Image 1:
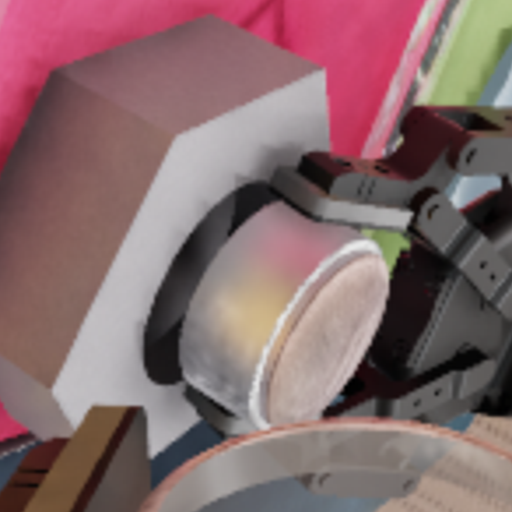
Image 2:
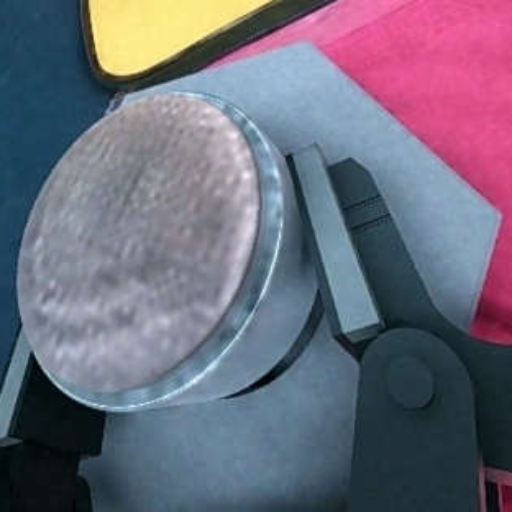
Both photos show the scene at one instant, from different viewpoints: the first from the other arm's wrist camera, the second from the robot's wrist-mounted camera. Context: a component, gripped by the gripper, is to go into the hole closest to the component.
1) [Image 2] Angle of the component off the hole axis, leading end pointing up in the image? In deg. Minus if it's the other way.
-4

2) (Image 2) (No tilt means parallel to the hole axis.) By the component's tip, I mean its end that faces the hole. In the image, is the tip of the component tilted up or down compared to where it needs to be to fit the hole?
down

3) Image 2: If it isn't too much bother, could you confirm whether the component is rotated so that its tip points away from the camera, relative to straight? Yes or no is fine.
No

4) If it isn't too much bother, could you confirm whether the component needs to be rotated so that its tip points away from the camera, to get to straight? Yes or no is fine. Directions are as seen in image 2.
Yes

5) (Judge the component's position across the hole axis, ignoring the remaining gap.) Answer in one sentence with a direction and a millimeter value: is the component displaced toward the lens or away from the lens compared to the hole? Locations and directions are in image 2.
It is displaced 2.7 mm toward the lens.

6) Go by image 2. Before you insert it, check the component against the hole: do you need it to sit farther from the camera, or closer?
Farther

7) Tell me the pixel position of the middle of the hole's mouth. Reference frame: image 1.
(215, 285)

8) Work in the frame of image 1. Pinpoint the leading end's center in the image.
(249, 294)

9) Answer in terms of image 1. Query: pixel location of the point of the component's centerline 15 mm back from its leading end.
(292, 321)

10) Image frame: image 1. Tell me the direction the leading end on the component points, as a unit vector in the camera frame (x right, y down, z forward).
[-0.81, -0.43, 0.39]

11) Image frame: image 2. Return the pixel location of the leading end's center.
(200, 249)

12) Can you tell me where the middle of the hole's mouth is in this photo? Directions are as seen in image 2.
(210, 251)

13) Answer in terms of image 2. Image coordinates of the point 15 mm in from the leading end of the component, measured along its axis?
(165, 234)

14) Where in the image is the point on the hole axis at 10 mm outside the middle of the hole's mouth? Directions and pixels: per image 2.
(191, 246)

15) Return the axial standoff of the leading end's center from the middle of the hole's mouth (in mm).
9.8

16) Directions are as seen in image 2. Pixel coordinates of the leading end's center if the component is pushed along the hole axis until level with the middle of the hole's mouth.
(219, 255)

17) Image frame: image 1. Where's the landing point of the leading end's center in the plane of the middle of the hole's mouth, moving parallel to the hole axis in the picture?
(221, 277)
